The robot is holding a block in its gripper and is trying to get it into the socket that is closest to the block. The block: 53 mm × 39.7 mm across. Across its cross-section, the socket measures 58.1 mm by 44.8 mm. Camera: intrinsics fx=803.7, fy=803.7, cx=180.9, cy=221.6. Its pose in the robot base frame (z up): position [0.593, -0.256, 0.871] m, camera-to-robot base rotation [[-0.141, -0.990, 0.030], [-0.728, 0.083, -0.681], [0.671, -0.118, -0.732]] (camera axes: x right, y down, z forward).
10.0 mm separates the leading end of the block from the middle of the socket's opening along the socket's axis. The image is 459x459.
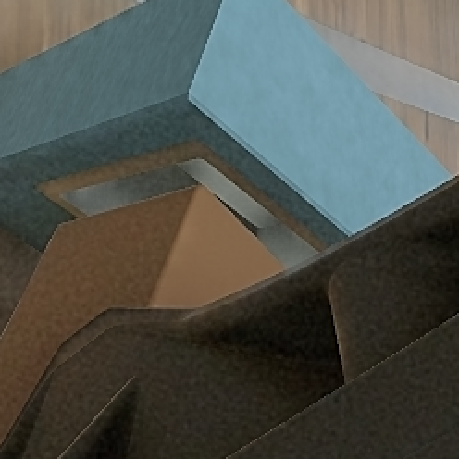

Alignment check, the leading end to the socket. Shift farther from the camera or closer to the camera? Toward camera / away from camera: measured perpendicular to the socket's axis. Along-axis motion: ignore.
Farther
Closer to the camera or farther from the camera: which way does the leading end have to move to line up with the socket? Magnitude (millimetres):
Farther, 5.7 mm
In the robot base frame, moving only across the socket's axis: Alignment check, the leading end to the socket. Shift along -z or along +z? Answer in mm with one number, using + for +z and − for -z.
-4.6
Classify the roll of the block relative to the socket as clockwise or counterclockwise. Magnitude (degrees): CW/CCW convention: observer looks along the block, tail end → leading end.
Clockwise, 2°
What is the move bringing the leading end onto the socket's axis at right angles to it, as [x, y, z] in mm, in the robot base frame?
[-2.0, -2.8, -4.6]
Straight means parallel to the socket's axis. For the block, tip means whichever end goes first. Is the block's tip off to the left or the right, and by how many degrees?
The right, 2°
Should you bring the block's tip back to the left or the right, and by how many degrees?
The left, 2°
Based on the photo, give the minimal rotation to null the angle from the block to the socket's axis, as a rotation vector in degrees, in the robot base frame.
[-3, -4, 7]
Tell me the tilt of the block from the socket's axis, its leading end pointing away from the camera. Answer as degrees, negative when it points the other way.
8
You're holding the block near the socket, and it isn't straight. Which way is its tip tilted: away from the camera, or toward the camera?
away
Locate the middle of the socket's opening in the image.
(219, 249)
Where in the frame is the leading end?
(211, 283)
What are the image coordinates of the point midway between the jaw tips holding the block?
(211, 428)
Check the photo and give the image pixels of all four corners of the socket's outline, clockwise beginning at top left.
(56, 194), (201, 157), (384, 305), (232, 312)
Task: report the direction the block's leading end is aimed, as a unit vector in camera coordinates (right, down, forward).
[0.32, -0.78, 0.54]
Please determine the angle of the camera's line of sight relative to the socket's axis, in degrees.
67°
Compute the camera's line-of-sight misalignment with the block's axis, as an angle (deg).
61°
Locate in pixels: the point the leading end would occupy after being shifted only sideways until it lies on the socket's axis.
(206, 292)
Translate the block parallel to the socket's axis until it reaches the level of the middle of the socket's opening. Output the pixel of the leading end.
(224, 239)
